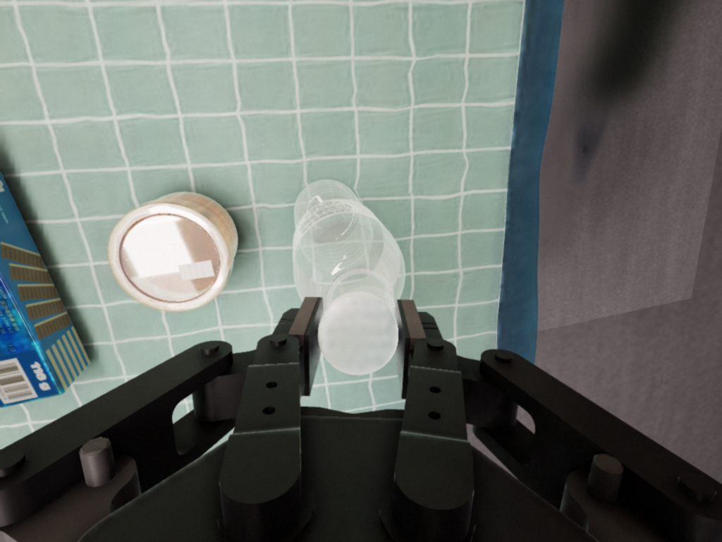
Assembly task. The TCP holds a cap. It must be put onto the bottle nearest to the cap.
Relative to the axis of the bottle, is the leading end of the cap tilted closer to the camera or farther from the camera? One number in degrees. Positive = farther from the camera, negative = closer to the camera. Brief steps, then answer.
If it were straight, the cap would be seen about 30° from end-on
It's seen about 10° from end-on
Its rear end leans 30 - 10 = 20° closer to the camera, so its leading end points farther from the camera
So: 20
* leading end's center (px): (358,329)
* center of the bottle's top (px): (365,314)
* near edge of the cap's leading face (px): (346,292)
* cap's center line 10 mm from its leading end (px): (358,333)
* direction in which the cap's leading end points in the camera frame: [0.00, -0.03, 1.00]
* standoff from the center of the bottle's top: 8.0 mm
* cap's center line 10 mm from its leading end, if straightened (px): (362,341)
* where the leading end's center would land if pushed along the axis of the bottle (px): (355,319)
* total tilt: 21°
